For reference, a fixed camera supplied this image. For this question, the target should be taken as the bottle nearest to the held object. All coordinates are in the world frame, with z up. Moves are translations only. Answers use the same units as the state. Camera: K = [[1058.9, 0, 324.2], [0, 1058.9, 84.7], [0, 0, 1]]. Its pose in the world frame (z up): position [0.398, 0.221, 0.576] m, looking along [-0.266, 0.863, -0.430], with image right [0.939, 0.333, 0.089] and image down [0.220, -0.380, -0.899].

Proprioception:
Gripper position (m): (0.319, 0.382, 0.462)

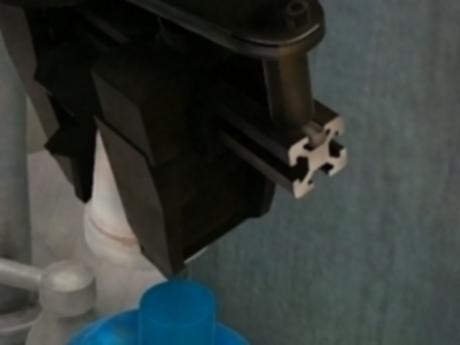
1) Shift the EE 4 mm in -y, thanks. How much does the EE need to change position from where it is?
(0.000, -0.004, 0.000)

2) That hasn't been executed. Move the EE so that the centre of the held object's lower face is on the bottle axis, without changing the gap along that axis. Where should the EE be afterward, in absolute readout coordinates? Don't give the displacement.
(0.325, 0.384, 0.462)
